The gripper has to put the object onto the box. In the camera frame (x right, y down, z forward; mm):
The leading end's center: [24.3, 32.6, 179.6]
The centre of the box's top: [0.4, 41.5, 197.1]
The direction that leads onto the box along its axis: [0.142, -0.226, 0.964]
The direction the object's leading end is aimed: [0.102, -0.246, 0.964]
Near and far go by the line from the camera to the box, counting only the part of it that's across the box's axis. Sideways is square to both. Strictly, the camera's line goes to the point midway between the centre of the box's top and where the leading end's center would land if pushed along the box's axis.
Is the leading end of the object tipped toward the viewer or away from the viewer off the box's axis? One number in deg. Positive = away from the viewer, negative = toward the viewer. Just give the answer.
-1

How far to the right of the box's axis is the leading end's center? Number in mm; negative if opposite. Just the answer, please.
23.4

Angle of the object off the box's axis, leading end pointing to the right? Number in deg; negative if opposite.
-2

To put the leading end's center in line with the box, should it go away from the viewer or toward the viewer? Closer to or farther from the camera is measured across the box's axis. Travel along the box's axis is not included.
Away
